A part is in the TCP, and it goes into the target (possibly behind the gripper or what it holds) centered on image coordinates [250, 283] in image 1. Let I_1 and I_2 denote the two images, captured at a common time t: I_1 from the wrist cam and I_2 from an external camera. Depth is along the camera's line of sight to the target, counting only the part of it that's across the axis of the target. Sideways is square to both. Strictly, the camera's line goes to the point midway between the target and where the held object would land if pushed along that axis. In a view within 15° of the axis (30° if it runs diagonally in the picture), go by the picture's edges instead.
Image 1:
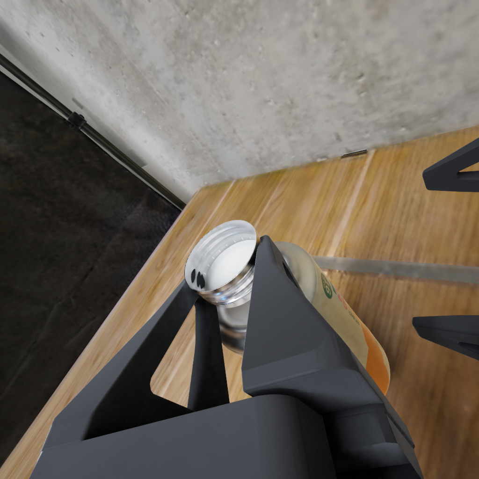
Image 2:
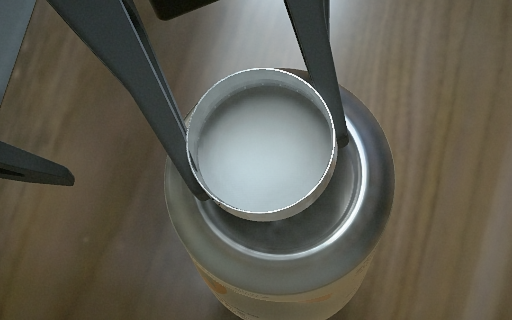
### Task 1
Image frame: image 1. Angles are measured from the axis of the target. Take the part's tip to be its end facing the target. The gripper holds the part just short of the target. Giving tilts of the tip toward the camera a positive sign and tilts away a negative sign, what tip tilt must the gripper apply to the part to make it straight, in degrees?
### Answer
+4°
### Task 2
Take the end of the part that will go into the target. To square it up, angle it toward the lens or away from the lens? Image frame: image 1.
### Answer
Toward the lens
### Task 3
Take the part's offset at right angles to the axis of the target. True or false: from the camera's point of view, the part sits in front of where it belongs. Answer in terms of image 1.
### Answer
True
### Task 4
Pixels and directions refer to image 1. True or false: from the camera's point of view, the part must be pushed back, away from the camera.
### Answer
True
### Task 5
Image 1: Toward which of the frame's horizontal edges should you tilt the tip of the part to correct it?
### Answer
Toward the top edge
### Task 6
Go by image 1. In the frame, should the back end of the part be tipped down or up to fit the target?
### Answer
down
